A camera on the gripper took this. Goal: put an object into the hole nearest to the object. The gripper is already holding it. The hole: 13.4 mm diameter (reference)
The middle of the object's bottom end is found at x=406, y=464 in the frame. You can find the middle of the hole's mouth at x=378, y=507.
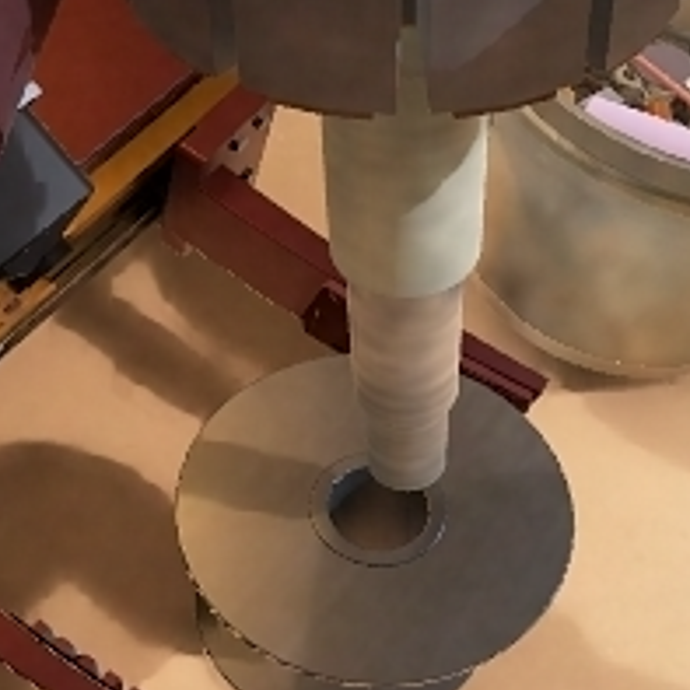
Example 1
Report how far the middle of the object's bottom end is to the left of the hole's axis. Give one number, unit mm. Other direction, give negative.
-1.6
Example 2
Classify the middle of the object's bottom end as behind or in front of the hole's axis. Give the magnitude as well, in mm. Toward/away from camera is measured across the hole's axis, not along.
Behind, 2.7 mm
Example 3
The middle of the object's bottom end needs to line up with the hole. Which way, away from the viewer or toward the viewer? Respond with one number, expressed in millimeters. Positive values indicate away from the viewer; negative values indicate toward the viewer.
-2.7
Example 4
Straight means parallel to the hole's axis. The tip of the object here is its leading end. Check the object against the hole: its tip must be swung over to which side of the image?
Left
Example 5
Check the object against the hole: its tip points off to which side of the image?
Right
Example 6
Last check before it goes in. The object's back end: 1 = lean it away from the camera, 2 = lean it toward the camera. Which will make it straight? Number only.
2
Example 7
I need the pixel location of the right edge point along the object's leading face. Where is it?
x=444, y=471
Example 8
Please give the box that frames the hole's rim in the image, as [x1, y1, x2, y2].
[328, 466, 428, 549]
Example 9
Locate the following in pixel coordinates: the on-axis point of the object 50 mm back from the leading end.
x=404, y=209
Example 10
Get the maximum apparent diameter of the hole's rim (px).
101 px
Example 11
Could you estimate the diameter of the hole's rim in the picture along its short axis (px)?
82 px
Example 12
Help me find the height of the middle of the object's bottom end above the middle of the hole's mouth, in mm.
12.7 mm
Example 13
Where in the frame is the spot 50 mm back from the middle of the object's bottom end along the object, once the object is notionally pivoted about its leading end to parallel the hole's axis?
x=474, y=260
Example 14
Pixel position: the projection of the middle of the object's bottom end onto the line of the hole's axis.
x=388, y=476
